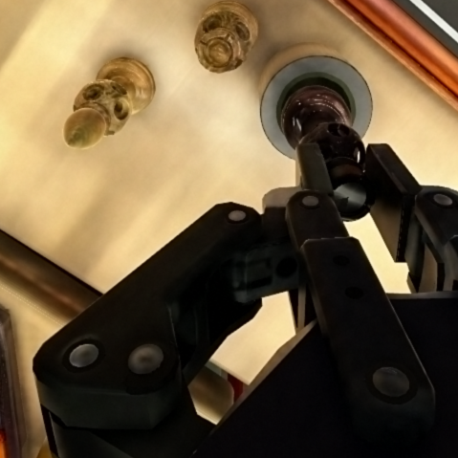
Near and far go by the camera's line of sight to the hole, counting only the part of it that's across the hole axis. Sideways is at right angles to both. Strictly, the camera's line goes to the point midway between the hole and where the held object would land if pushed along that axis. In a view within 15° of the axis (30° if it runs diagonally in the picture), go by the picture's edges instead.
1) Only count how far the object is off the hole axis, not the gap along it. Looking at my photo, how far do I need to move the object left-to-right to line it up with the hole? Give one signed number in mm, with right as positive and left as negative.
+1.9 mm

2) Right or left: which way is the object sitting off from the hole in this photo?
left
